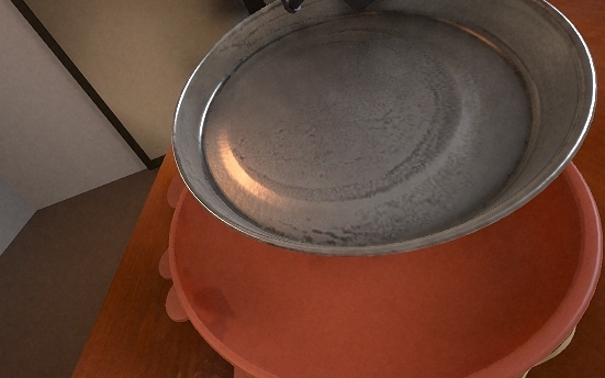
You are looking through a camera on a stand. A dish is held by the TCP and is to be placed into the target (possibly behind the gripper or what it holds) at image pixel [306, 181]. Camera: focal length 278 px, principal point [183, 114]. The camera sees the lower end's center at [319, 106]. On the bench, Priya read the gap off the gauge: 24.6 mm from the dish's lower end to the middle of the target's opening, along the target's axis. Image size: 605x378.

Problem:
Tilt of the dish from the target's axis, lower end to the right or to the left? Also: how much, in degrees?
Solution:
left, 2 degrees
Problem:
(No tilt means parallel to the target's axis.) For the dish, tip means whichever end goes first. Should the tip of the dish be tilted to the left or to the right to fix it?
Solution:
The tip should be tilted to the right.
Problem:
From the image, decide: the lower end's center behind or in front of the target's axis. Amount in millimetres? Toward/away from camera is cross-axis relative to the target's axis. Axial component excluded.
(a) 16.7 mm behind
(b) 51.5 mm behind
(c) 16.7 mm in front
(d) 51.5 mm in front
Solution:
a
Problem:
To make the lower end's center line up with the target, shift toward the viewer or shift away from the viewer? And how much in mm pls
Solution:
toward, 16.7 mm
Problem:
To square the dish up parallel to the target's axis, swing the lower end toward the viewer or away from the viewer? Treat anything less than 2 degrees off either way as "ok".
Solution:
toward
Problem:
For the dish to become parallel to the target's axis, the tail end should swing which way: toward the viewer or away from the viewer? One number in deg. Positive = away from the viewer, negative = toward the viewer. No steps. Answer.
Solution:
+19
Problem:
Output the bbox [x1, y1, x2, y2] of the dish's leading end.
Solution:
[200, 14, 533, 252]
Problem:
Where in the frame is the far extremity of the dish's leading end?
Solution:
[279, 37]
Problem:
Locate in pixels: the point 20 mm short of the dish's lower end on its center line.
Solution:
[309, 77]
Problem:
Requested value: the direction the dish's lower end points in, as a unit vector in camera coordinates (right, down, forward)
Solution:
[0.52, 0.59, 0.62]
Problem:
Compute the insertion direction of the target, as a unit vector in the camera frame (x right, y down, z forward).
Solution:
[0.53, 0.77, 0.35]
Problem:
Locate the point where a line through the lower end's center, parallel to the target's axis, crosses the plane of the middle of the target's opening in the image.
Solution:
[337, 144]
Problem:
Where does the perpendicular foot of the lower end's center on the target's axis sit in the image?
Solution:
[285, 142]
